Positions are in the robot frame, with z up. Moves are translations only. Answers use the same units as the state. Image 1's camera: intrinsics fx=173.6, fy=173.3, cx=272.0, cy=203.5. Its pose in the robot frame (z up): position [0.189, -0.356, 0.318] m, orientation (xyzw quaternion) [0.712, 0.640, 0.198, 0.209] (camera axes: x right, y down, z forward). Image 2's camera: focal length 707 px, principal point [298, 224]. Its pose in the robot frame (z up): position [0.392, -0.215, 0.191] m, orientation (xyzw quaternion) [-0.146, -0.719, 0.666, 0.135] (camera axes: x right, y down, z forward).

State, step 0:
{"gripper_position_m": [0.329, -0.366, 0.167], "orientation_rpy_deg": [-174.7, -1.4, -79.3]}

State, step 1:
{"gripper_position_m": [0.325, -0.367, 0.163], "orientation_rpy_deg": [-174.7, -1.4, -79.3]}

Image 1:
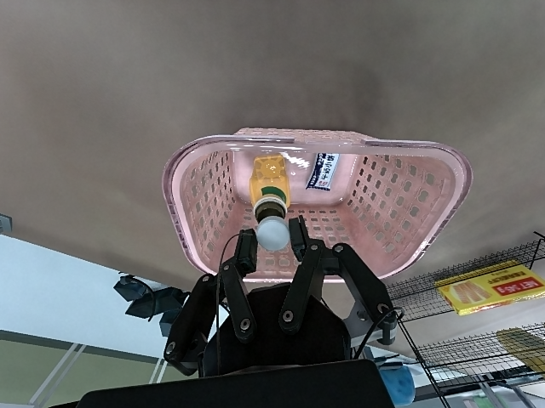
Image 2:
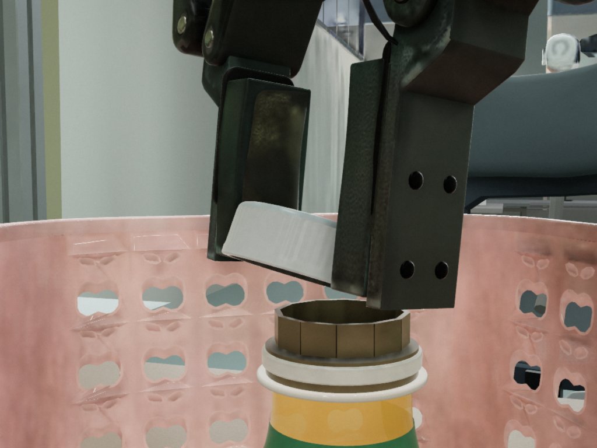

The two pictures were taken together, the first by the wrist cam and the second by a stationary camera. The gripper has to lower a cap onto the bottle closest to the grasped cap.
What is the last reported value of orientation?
[-174.7, -1.4, -79.3]

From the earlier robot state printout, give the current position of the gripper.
[0.325, -0.367, 0.163]

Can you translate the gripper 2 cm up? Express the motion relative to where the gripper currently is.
[0.000, 0.000, 0.020]
